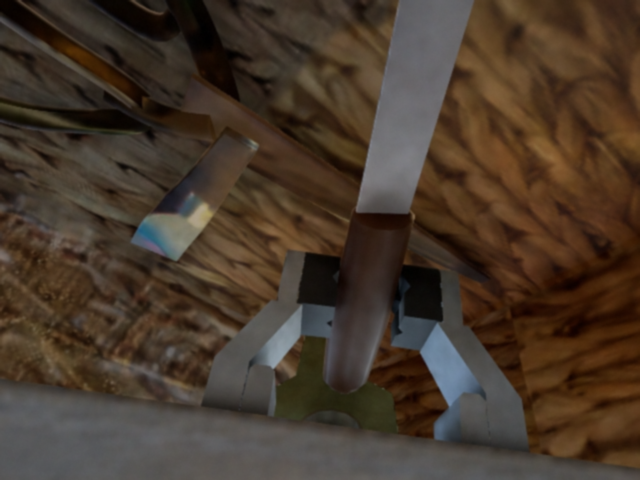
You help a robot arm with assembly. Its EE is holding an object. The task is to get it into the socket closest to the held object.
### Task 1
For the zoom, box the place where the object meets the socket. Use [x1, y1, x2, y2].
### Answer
[240, 230, 490, 480]
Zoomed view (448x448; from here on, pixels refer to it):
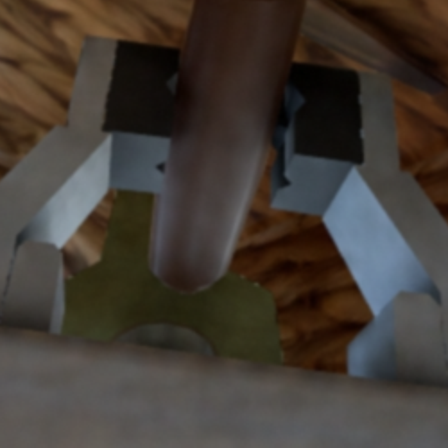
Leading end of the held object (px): [187, 270]
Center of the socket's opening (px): [162, 360]
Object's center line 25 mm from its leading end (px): [202, 209]
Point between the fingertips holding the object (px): [230, 68]
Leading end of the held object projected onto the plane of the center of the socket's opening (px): [178, 305]
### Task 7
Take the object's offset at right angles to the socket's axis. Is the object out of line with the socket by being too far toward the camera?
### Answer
No
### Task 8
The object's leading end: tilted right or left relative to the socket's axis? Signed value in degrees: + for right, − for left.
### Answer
0
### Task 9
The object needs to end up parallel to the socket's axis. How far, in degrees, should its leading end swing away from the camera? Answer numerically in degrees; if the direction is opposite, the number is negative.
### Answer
0
